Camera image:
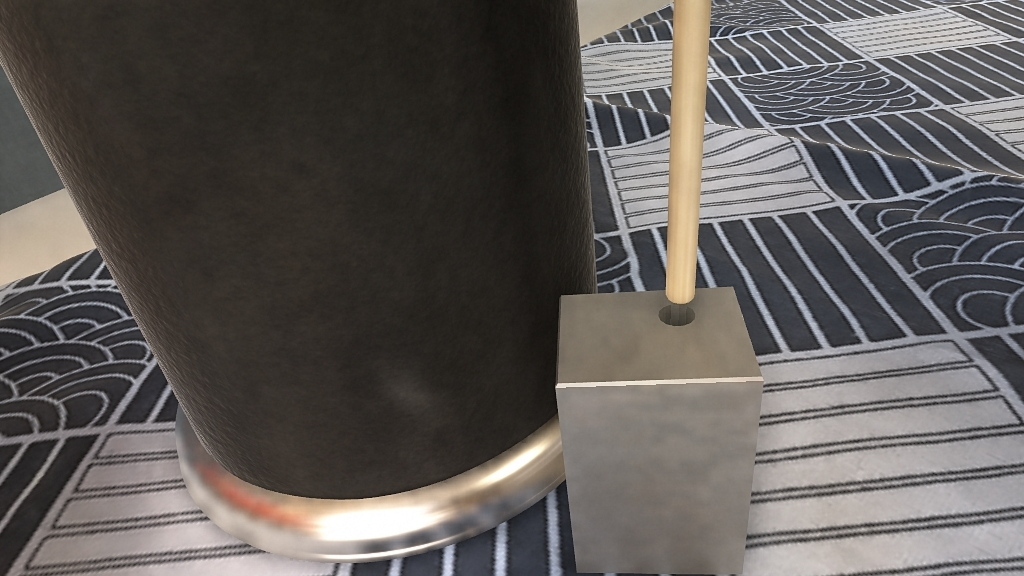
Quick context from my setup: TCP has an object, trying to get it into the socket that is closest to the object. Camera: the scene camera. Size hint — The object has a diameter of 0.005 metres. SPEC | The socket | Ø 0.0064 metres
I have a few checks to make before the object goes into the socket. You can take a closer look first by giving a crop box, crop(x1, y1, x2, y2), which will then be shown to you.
crop(540, 100, 800, 360)
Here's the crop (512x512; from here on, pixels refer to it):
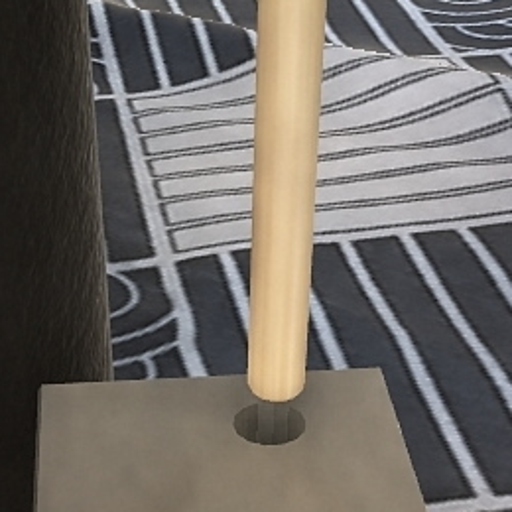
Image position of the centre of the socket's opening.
[269, 423]
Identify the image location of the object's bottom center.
[275, 388]
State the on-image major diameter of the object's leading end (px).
56 px
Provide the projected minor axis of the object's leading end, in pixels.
33 px
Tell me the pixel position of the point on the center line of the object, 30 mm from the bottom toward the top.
[289, 72]
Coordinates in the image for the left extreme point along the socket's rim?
[232, 422]
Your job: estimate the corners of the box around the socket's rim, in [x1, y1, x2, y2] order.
[232, 402, 306, 445]
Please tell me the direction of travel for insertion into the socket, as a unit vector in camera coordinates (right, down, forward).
[0.12, 0.82, 0.55]
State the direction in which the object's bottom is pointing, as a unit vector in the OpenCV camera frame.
[0.11, 0.81, 0.58]
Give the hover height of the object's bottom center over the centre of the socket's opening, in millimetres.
2 mm
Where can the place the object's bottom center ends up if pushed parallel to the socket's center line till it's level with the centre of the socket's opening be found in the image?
[275, 410]
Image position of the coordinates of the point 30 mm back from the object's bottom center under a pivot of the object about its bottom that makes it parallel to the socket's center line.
[281, 68]
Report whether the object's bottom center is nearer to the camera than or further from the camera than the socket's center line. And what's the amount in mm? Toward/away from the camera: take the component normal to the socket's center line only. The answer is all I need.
Further, 2 mm
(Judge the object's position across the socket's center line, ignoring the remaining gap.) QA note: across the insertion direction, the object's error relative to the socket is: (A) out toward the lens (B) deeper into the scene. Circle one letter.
B
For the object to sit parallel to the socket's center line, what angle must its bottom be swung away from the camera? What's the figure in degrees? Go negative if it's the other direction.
-2
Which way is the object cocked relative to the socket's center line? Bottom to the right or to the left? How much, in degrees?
Left, 1°
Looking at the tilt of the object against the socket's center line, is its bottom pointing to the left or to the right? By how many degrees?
Left, 1°
